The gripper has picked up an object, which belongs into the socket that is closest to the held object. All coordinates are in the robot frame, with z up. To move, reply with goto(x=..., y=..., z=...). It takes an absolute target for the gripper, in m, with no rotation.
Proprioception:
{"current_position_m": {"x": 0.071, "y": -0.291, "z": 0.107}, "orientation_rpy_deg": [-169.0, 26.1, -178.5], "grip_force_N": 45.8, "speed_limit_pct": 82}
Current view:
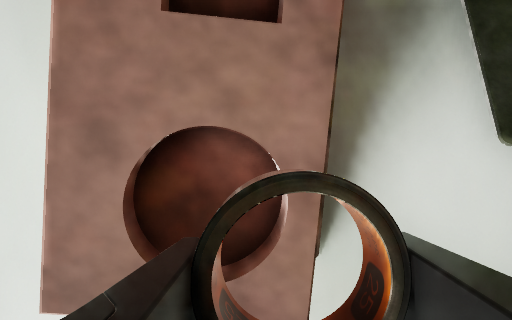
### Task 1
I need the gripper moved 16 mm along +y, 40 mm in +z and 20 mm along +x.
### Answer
goto(x=0.091, y=-0.275, z=0.147)
